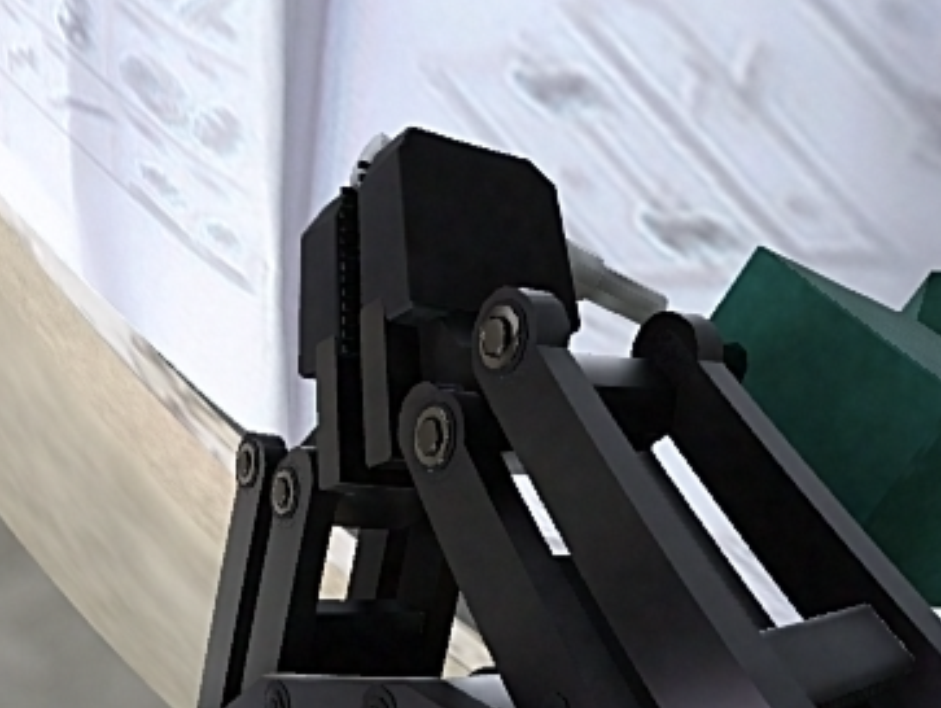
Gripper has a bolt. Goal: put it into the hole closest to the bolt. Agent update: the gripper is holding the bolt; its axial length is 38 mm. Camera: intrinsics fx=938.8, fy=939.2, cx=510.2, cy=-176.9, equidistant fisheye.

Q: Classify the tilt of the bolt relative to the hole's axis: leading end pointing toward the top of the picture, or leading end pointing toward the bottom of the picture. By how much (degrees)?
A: 1° down
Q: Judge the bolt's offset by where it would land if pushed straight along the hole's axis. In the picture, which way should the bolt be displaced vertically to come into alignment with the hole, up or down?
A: Down
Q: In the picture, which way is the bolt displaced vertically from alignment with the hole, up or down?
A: Up
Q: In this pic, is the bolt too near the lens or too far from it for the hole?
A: Too far
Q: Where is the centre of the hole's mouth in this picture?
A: (724, 371)
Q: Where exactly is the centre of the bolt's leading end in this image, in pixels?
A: (655, 311)
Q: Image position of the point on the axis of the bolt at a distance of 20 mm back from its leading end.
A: (511, 240)
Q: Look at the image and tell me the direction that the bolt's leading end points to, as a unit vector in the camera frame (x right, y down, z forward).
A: [0.81, 0.57, 0.18]
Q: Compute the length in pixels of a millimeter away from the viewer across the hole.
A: 5.3
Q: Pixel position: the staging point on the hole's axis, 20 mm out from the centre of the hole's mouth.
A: (593, 317)
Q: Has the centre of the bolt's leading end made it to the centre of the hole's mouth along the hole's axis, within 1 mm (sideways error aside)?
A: no
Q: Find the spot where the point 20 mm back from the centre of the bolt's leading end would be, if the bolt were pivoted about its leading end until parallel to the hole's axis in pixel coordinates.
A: (511, 243)
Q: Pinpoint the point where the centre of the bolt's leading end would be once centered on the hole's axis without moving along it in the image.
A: (647, 340)
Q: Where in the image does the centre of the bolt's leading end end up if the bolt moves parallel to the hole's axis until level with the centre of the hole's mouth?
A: (730, 343)
